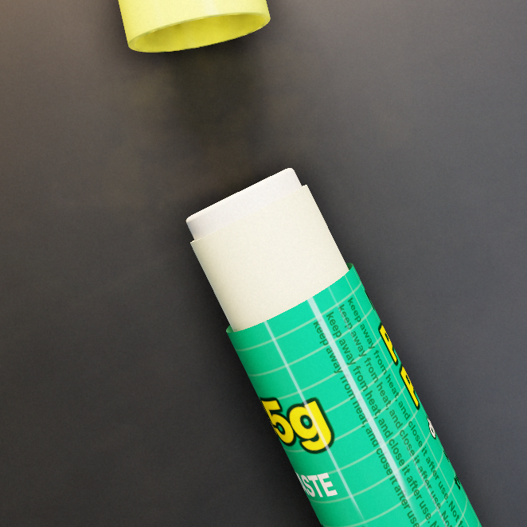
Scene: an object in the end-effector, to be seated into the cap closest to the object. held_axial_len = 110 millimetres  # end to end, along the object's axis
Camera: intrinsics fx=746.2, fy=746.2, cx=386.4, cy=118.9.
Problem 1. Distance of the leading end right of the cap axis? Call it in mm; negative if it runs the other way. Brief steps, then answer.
Leading end at [239, 192], cap at [201, 33]
Gap along the axis ≈ 34.9 mm
Pushed straight in, it lands at [202, 33]
Its miss has a component of 0.8 px right
Scale that way ≈ 4.78 px/mm
Offset = 0.8 / 4.78 = 0.2 mm
Answer: 0.2
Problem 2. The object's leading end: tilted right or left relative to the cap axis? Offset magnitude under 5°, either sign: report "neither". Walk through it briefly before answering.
Leading end at [239, 192]
50 mm back along its center line: [343, 403]
If it were straight, that would be at [293, 424]
The difference has a component of 53.1 px right
At about 4.82 px/mm, that's 53.1 / 4.82 = 11.0 mm
Its back end leans asin(11.0 / 50) = 13° that way, so its leading end points left
Answer: Left
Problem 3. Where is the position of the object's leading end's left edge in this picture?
[184, 219]
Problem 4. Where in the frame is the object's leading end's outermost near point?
[238, 191]
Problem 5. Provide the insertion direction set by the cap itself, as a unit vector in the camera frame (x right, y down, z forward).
[-0.24, -0.97, 0.04]
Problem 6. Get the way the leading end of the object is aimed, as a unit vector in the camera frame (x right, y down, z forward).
[-0.44, -0.90, 0.01]
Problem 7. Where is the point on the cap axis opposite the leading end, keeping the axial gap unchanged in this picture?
[238, 192]
